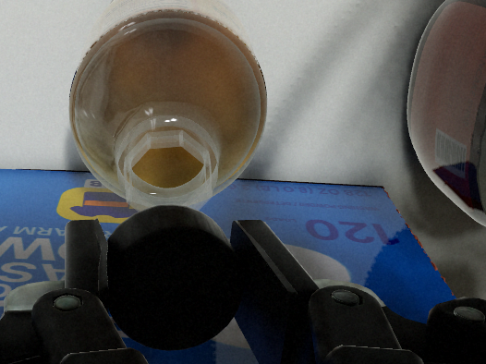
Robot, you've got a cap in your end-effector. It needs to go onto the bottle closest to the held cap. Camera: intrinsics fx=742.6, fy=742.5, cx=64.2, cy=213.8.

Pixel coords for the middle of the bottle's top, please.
(168, 183)
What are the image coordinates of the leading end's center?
(165, 266)
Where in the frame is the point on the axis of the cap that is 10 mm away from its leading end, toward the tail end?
(173, 286)
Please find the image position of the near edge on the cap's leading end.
(164, 203)
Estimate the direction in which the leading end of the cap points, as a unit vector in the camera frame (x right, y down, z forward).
[-0.05, -0.36, 0.93]
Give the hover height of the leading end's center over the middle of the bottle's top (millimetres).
37
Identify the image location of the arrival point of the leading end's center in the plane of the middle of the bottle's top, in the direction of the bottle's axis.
(165, 202)
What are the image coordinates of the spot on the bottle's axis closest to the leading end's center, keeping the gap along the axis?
(168, 245)
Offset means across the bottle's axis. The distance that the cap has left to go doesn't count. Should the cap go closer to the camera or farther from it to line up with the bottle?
Closer
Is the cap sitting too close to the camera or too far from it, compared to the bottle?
Too far
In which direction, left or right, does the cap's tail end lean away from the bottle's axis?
right
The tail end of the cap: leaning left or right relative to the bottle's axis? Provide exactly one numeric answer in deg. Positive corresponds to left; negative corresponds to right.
-10
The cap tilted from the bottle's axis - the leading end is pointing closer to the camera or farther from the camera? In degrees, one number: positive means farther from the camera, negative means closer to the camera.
3
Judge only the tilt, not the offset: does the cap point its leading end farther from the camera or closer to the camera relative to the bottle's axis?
farther
